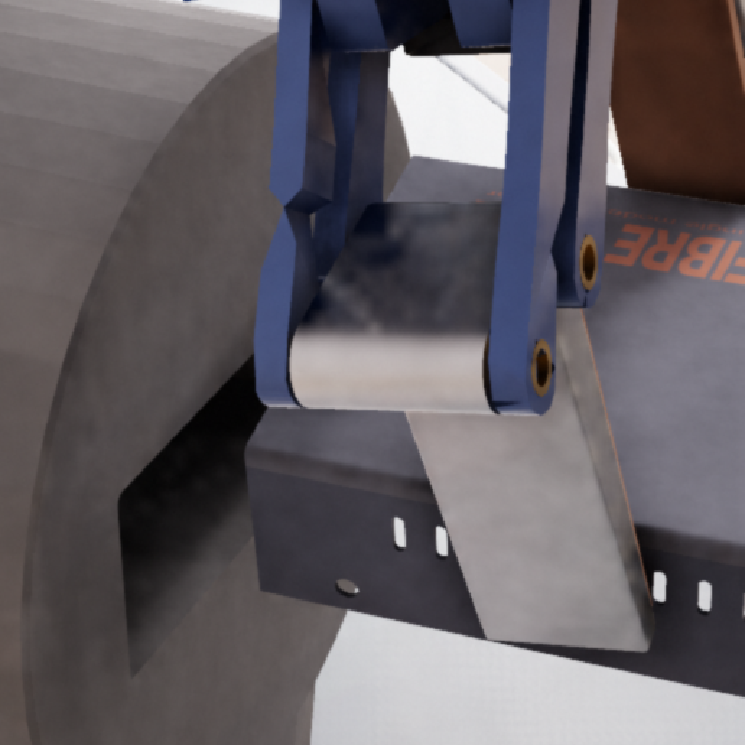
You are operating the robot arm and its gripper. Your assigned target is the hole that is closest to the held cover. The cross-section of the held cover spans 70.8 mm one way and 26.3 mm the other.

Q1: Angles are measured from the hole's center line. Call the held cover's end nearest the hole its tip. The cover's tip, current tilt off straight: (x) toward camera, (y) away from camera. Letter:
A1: x

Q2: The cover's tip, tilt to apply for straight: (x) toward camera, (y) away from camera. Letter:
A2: y

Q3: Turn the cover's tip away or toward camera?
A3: away

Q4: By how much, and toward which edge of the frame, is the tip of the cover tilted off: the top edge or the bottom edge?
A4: 3° toward the bottom edge

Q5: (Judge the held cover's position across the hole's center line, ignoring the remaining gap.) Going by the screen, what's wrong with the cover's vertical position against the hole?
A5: It's high

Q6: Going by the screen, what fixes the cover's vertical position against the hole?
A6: Bring it lower

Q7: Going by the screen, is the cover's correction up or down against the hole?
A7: The correction is down on the screen.

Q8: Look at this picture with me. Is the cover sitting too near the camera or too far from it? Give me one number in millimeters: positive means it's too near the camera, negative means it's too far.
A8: -1.3 mm

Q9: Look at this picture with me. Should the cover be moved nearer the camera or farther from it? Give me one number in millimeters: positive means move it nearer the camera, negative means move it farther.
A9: +1.3 mm
